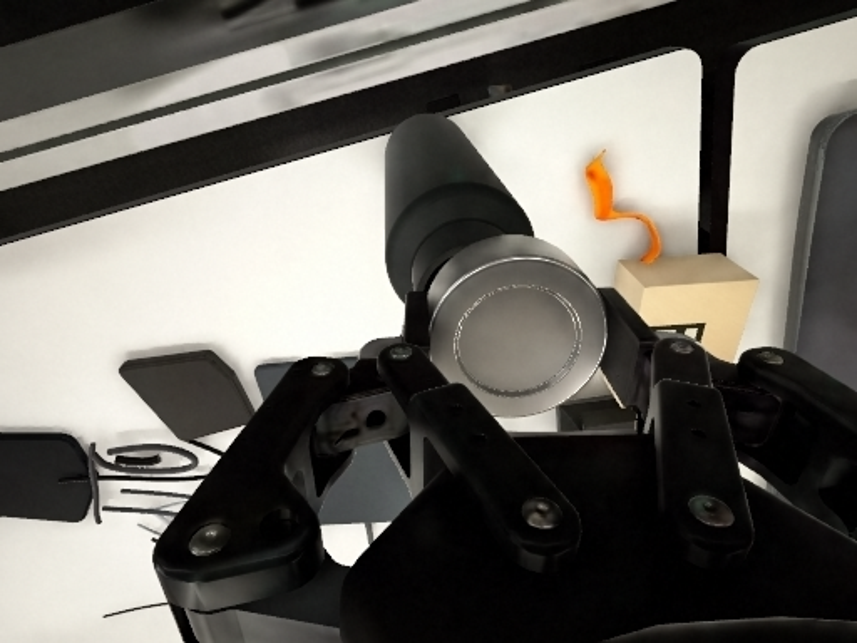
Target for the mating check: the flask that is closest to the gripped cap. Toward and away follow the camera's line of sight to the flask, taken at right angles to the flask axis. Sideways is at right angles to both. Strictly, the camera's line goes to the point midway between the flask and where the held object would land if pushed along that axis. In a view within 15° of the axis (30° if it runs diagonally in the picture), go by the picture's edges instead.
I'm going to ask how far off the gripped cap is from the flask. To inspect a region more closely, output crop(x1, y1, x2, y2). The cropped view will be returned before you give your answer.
crop(310, 80, 650, 420)
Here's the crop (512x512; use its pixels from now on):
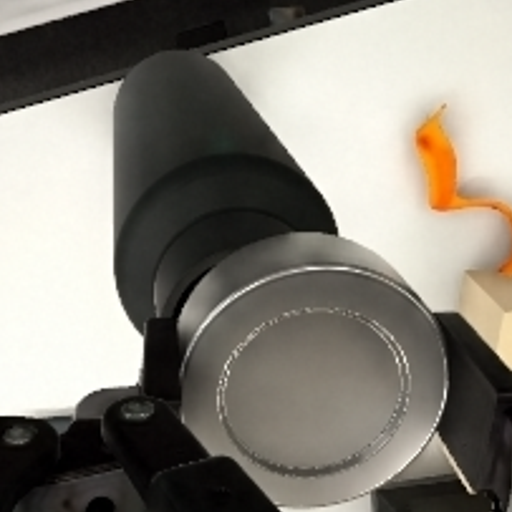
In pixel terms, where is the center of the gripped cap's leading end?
(296, 352)
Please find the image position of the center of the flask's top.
(249, 331)
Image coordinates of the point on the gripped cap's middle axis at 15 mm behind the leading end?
(307, 382)
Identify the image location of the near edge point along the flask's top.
(218, 251)
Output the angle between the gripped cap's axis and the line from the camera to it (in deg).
27°
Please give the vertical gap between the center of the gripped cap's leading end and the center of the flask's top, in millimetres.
29 mm
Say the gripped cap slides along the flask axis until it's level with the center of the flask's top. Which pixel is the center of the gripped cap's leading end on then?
(273, 298)
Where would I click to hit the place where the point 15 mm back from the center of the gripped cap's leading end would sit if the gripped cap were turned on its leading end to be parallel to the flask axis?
(311, 386)
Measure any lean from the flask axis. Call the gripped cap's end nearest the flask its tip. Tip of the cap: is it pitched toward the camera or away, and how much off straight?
Away, 5°
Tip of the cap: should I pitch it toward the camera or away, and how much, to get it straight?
Toward, 5°
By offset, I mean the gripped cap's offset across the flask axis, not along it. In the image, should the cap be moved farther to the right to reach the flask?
No
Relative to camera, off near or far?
Near
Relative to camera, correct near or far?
Far
